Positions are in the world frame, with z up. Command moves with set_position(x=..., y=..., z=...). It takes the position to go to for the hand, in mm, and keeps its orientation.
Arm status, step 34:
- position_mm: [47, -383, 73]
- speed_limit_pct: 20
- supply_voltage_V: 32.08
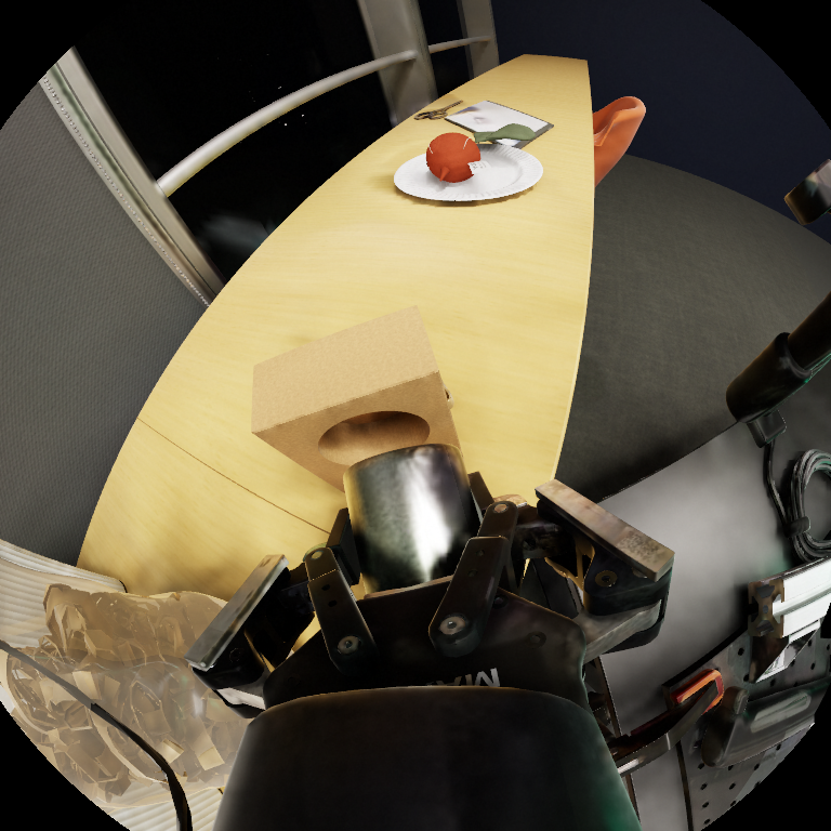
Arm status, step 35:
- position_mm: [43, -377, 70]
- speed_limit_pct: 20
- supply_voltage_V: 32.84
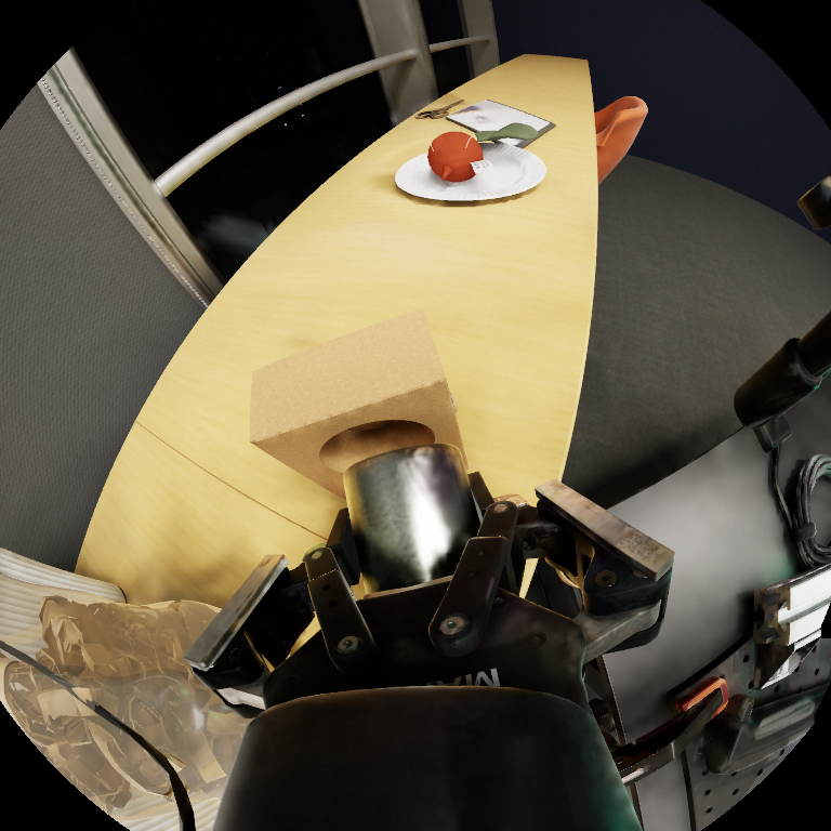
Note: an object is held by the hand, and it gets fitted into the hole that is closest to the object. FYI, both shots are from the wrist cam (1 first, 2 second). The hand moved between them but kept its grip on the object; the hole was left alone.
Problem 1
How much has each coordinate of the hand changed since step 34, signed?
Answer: [-4, 6, -3]
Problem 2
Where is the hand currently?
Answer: [43, -377, 70]
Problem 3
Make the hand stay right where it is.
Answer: set_position(x=43, y=-377, z=70)
